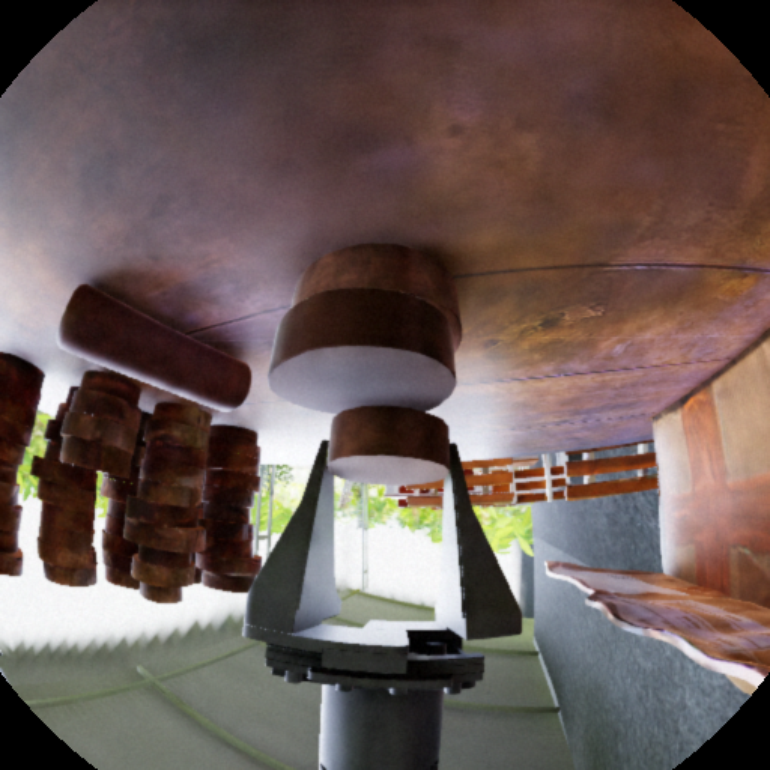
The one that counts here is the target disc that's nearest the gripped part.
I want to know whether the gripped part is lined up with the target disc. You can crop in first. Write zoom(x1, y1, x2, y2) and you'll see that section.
zoom(170, 190, 580, 600)
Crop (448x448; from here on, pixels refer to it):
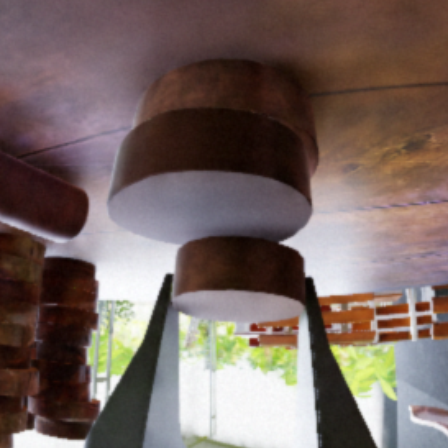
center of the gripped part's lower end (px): (239, 263)
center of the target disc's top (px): (213, 221)
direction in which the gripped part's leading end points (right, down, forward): [0.04, -0.89, 0.46]
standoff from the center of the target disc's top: 5.3 mm
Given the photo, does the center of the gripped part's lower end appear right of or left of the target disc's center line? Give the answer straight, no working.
right
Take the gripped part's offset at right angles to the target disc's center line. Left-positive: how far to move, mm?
9.2 mm
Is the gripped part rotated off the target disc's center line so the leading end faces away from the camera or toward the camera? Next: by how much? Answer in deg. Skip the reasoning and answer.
away, 6 deg
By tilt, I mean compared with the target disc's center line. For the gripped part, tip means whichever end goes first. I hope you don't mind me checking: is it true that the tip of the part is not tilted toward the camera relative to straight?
Yes
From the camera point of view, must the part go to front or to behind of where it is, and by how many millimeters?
To front, 34.3 mm
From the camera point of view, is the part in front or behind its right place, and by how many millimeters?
Behind, 34.3 mm
